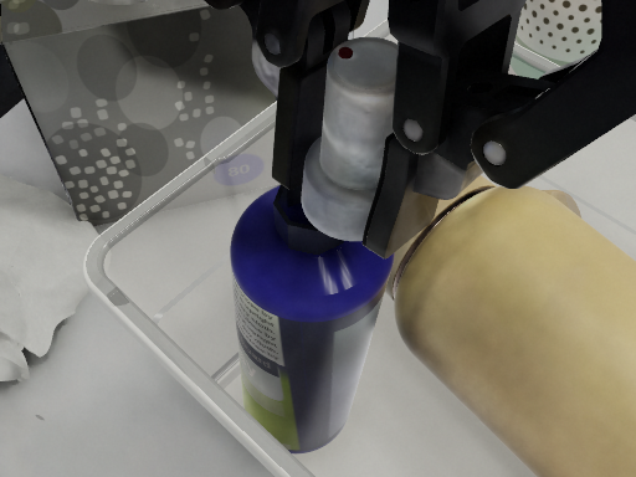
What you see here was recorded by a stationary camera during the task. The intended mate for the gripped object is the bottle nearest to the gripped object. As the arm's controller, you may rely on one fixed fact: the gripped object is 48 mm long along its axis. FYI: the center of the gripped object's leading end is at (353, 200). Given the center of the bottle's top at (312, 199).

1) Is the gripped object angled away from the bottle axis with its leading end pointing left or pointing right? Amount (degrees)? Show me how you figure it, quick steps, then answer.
Leading end at (353, 200)
30 mm back along its center line: (359, 119)
If it were straight, that would be at (356, 120)
The difference has a component of 3.1 px right
At about 4.26 px/mm, that's 3.1 / 4.26 = 0.7 mm
Its upper end leans asin(0.7 / 30) = 1° that way, so its leading end points left
So: Left, 1°
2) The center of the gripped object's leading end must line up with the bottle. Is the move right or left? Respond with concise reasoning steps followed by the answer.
Leading end at (353, 200), bottle at (312, 199)
Gap along the axis ≈ 12.0 mm
Pushed straight on, it lands at (352, 226)
Its miss has a component of 40.0 px right
Scale that way ≈ 3.52 px/mm
Offset = 40.0 / 3.52 = 11.4 mm
So: Left
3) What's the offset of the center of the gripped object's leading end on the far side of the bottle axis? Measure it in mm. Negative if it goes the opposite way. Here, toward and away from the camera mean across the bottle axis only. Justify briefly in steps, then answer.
Leading end at (353, 200), bottle at (312, 199)
Gap along the axis ≈ 12.0 mm
Pushed straight on, it lands at (352, 226)
Its miss has a component of 27.5 px to the near side
Scale that way ≈ 2.79 px/mm
Offset = 27.5 / 2.79 = 9.9 mm
So: -9.9
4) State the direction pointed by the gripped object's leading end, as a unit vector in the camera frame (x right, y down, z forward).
[-0.01, 0.59, 0.80]
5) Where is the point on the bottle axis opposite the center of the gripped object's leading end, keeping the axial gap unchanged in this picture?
(311, 171)
